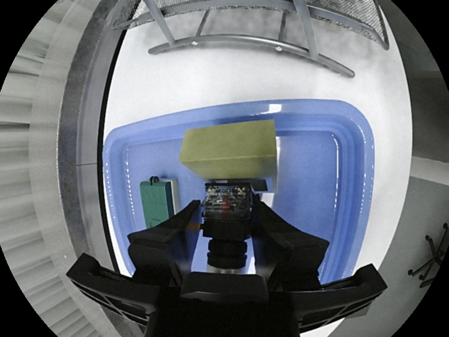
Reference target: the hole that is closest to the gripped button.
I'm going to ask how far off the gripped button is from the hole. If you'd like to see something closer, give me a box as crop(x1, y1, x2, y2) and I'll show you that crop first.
crop(170, 160, 320, 310)
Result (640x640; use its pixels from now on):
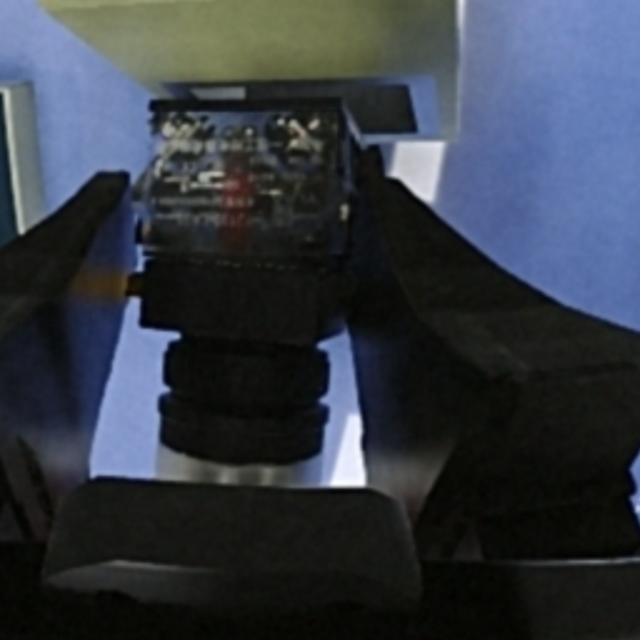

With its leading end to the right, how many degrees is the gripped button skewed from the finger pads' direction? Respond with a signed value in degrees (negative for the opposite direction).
+2

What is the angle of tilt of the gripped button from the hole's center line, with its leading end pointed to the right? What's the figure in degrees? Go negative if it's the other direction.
0

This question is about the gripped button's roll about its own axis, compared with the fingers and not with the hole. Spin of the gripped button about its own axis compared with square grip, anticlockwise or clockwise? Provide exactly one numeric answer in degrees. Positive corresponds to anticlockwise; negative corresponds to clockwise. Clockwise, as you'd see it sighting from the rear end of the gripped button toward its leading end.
+15

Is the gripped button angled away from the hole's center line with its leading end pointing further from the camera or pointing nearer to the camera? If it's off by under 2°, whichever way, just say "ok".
ok

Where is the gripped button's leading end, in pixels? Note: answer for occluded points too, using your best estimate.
(264, 119)

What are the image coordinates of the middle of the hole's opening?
(313, 113)

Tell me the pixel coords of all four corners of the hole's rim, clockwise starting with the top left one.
(187, 88), (408, 83), (419, 133), (242, 135)

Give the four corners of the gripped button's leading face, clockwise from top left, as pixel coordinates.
(148, 98), (341, 96), (364, 137), (205, 137)

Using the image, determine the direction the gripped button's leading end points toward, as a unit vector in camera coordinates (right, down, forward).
[0.07, -0.94, 0.35]

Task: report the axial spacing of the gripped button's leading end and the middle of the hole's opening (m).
0.0017

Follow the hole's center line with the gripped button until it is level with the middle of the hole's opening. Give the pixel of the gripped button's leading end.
(264, 110)

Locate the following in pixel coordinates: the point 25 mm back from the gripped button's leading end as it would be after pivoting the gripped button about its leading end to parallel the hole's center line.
(254, 255)
